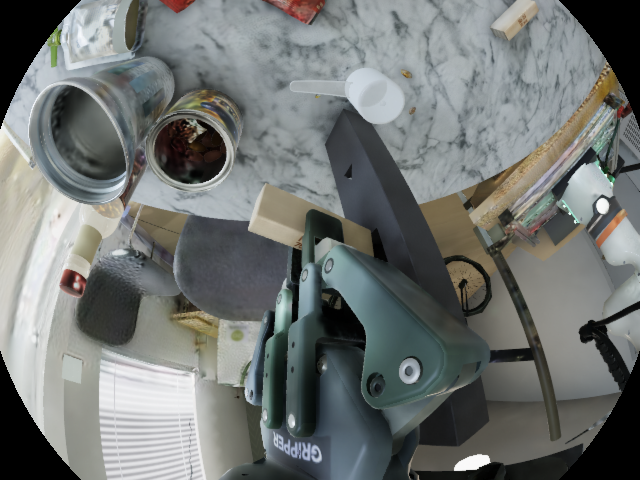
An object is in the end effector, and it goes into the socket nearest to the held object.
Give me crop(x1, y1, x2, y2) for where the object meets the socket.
crop(200, 160, 420, 380)
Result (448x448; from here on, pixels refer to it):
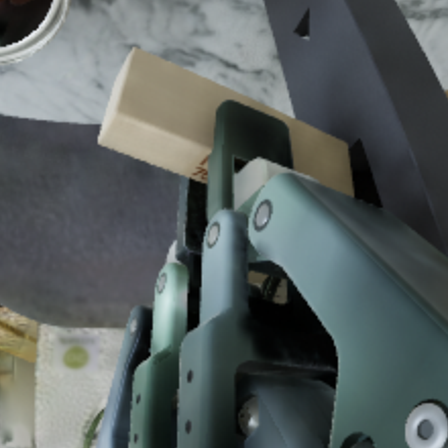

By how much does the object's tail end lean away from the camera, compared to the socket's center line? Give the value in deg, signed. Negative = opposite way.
-2

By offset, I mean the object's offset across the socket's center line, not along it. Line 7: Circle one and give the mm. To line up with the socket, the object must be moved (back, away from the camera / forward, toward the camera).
Forward, toward the camera, 4.3 mm

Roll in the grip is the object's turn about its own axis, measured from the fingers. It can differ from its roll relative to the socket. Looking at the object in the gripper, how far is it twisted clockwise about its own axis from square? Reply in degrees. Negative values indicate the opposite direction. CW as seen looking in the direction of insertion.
4

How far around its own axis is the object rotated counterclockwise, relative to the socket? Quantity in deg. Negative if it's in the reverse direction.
-1

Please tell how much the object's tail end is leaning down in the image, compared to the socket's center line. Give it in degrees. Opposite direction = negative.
-13

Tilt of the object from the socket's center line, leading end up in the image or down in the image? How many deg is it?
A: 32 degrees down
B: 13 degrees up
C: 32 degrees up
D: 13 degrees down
D
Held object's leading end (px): (337, 184)
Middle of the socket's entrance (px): (356, 189)
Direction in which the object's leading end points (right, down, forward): [0.85, 0.34, 0.40]
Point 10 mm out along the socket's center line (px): (330, 186)
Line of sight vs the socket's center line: 53 degrees
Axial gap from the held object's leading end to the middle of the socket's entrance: 4.4 mm
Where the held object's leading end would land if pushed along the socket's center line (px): (348, 185)
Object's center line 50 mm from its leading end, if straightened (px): (187, 167)
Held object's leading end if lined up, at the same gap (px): (345, 188)
